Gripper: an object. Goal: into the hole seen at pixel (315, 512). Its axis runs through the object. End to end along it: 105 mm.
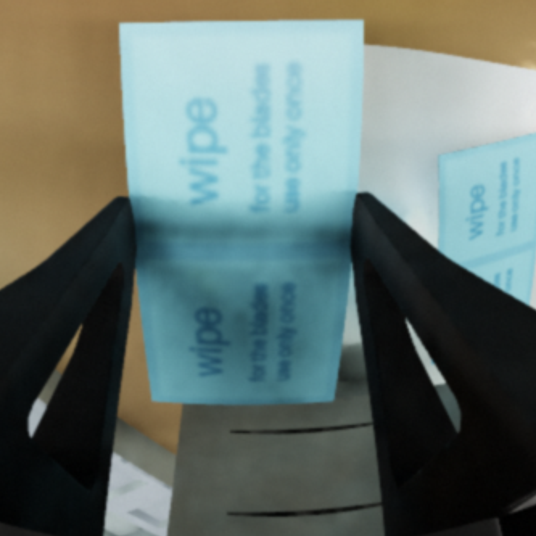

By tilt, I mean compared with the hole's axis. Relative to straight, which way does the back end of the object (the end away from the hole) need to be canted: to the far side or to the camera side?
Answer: Camera side

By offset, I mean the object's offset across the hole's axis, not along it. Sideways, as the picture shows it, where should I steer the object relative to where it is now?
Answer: Further right

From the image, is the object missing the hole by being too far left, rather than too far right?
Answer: Yes

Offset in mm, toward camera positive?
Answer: -21.4 mm
